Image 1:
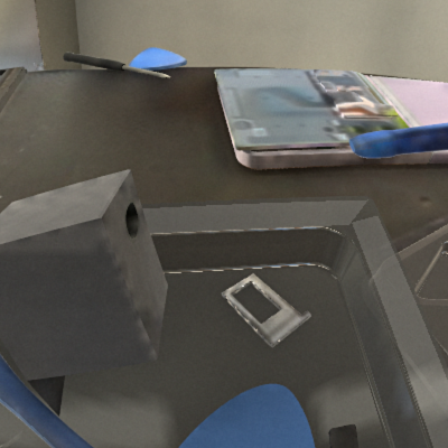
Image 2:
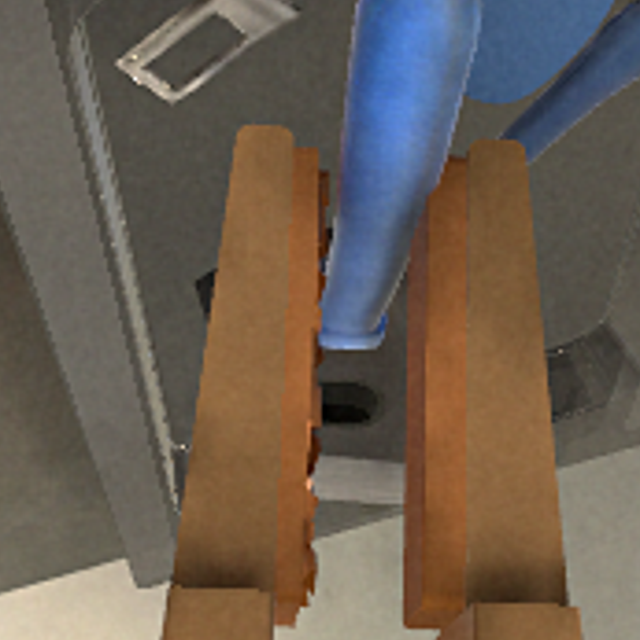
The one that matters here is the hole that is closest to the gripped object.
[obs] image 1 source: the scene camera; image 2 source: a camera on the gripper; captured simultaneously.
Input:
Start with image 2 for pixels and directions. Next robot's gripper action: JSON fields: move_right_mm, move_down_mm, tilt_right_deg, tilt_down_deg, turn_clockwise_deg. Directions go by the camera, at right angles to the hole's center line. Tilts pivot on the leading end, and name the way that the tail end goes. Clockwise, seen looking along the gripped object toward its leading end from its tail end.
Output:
{"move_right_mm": 2.4, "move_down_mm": -4.1, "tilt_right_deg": -1, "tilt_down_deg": 1, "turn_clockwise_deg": 0}
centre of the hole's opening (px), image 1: (132, 220)
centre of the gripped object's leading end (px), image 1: (349, 148)
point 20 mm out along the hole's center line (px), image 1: (236, 196)
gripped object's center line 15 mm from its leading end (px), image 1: (421, 137)
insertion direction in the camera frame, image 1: [-0.97, 0.21, -0.08]
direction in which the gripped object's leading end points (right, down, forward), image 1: [-0.98, 0.19, -0.08]
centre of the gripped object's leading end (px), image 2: (339, 340)
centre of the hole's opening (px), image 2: (341, 402)
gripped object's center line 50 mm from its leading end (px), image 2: (388, 135)
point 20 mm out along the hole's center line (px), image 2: (350, 361)
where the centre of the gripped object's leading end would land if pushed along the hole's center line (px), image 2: (322, 433)
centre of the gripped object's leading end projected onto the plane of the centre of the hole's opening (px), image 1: (127, 195)
